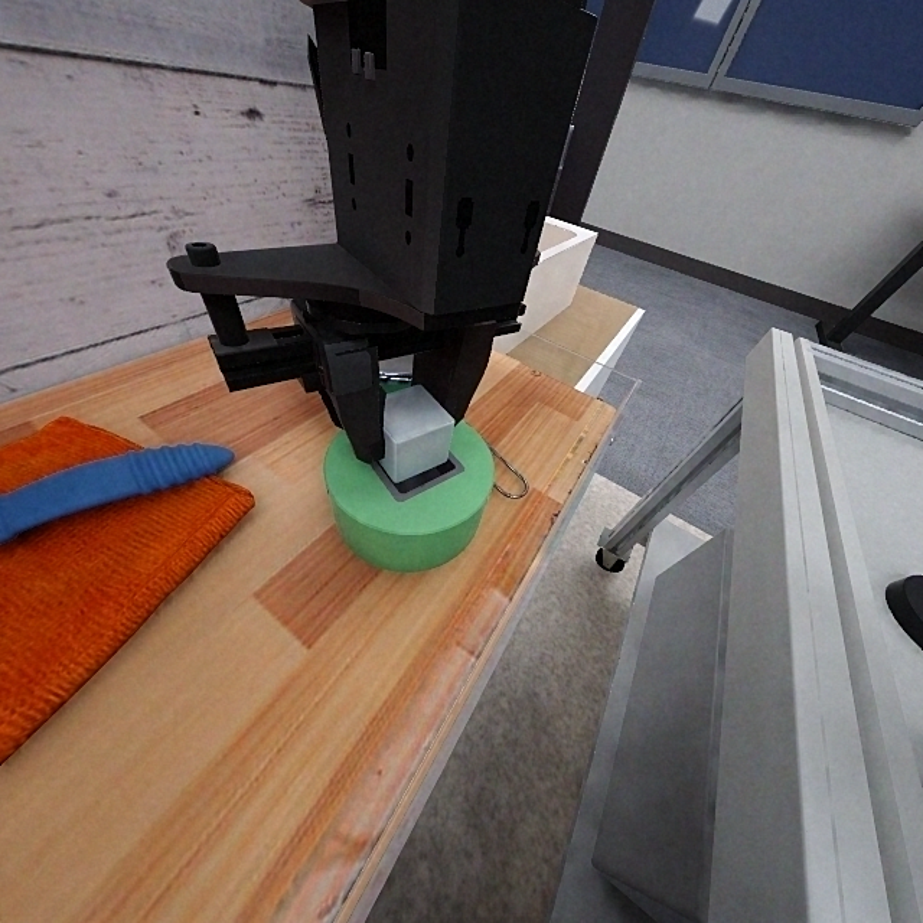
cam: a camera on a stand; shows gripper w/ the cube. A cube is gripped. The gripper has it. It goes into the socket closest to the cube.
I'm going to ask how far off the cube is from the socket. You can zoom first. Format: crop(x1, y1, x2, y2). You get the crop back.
crop(330, 400, 500, 570)
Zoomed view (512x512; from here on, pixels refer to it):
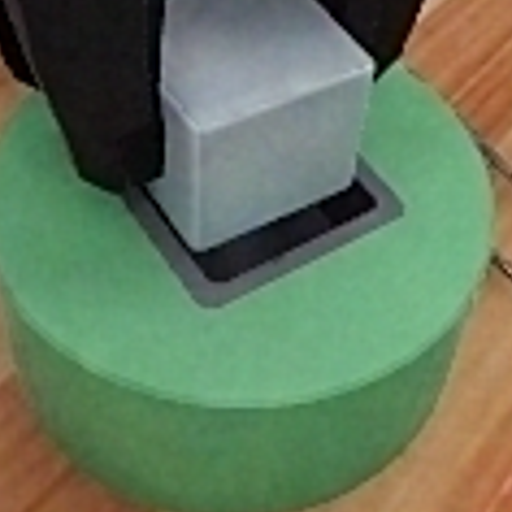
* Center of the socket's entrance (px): (248, 179)
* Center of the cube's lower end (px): (230, 161)
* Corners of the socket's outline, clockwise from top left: (113, 152), (277, 88), (382, 206), (213, 288)
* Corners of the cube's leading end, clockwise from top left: (103, 132), (261, 77), (356, 189), (193, 260)
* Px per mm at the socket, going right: 7.4
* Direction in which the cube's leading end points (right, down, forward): [-0.17, 0.65, 0.74]
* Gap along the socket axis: 1.0 mm
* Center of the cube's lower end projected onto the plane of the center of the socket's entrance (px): (230, 165)
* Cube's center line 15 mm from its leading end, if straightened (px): (233, 80)
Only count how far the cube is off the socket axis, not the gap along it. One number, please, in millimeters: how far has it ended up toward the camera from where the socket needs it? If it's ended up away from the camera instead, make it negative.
-2.3 mm
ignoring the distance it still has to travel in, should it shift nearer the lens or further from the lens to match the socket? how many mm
nearer the lens, 2.3 mm
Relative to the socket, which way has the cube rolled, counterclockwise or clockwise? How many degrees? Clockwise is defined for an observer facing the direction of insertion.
1 degree clockwise
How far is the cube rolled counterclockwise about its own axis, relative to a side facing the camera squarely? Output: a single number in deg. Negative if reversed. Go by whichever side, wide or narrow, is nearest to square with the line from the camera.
33
